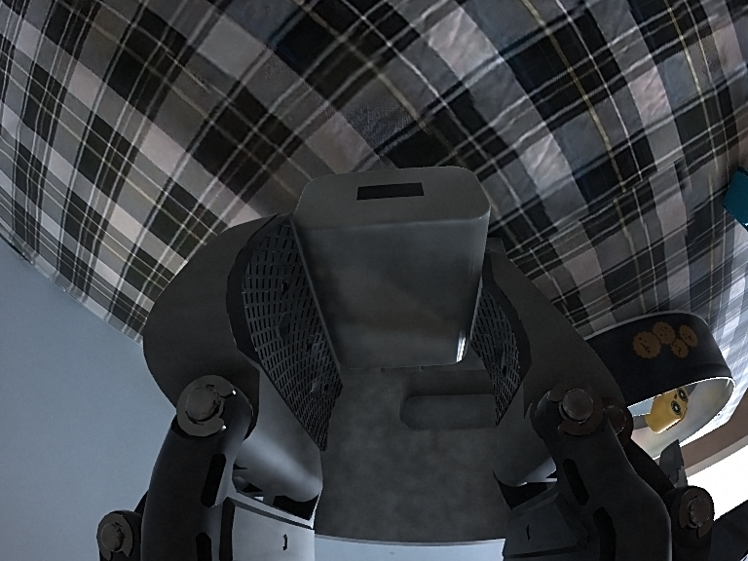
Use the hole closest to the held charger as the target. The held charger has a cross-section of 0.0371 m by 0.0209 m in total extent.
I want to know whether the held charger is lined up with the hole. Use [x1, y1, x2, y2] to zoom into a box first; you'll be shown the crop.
[120, 110, 520, 510]
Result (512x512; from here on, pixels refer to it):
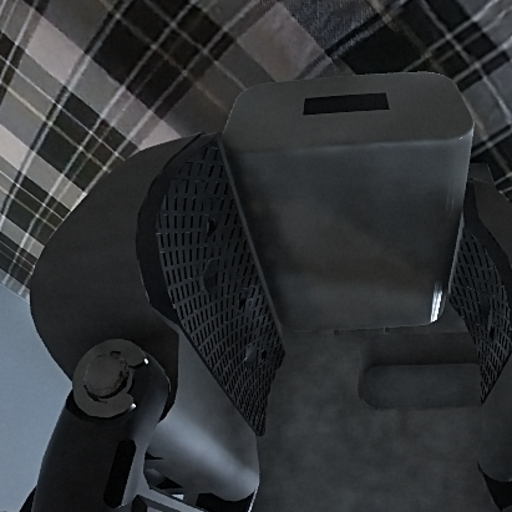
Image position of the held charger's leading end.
[361, 326]
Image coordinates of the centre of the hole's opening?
[432, 369]
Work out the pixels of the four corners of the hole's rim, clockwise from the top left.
[360, 334], [498, 330], [509, 403], [356, 409]
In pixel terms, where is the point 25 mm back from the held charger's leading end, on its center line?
[357, 265]
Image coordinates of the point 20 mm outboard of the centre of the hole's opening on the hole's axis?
[440, 327]
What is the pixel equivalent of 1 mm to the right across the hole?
3.8
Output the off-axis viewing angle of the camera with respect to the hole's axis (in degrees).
28
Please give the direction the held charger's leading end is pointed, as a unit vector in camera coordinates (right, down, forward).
[0.10, 0.71, 0.69]
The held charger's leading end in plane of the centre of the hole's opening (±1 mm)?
no
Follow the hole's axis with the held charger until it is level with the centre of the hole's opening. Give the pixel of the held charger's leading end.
[363, 343]
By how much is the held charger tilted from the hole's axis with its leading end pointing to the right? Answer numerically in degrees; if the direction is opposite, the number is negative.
-1
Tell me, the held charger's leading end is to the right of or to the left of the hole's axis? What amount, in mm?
18.9 mm left
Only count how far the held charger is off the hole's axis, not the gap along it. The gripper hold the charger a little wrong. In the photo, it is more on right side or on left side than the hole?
Left side
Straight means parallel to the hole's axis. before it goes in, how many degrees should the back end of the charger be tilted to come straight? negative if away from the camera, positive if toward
-2°
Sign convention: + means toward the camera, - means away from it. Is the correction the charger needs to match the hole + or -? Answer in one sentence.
The correction is +.
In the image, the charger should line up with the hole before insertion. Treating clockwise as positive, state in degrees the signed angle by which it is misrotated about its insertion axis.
-4°
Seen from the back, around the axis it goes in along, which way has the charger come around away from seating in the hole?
Counterclockwise
